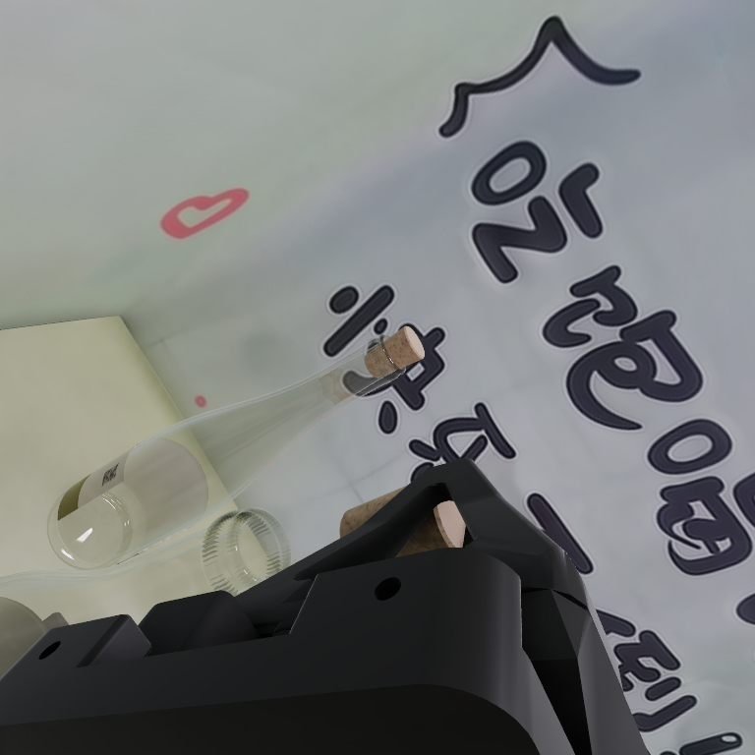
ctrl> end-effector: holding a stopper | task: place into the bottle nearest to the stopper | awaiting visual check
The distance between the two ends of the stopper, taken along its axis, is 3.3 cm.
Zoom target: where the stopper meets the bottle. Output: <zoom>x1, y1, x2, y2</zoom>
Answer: <zoom>110, 380, 480, 750</zoom>
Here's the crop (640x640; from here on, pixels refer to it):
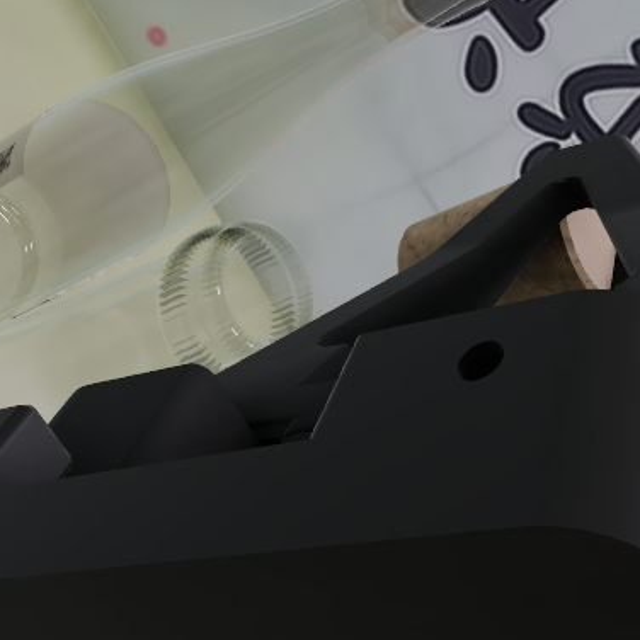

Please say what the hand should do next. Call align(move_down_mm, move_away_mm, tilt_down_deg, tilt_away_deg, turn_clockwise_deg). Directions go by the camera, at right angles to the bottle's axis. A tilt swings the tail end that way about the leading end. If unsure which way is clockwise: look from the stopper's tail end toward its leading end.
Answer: align(-8.8, 1.4, -7, 1, 0)
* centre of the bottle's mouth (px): x=269, y=286
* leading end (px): x=422, y=271
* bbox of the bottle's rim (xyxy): [227, 232, 307, 344]
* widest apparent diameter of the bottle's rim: 116 px
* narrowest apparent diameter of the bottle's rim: 76 px
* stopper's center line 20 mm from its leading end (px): x=520, y=245
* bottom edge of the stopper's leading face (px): x=435, y=319
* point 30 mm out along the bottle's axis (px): x=390, y=231
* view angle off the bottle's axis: 50 degrees
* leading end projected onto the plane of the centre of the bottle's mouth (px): x=280, y=332
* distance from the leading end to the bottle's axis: 9 mm
